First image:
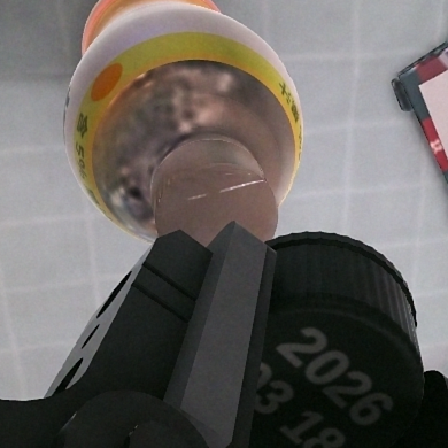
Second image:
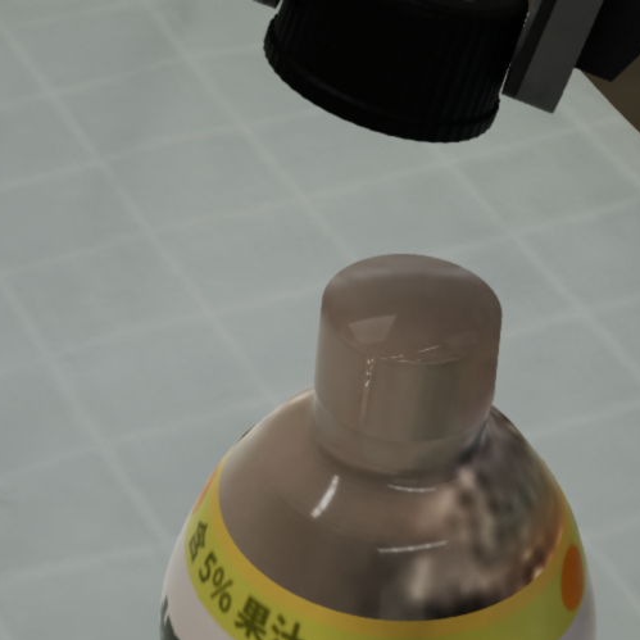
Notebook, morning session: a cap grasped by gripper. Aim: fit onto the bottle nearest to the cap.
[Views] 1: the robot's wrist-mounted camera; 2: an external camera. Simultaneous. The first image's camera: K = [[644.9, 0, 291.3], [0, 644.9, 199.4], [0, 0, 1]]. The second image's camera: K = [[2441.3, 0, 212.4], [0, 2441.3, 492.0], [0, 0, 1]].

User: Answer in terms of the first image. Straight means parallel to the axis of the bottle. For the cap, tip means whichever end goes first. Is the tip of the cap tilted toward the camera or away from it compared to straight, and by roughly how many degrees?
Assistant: Away from the camera, 5°
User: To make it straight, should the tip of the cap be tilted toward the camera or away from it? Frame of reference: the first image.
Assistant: The tip should be tilted 5° toward the camera.
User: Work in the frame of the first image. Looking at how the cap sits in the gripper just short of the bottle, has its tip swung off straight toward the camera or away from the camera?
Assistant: Its tip has swung 5° away from the camera.
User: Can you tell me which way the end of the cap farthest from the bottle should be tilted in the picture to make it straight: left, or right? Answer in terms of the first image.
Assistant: Right
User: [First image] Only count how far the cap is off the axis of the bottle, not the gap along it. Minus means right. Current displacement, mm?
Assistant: -8.9 mm
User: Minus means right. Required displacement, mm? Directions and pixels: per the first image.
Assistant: 8.9 mm
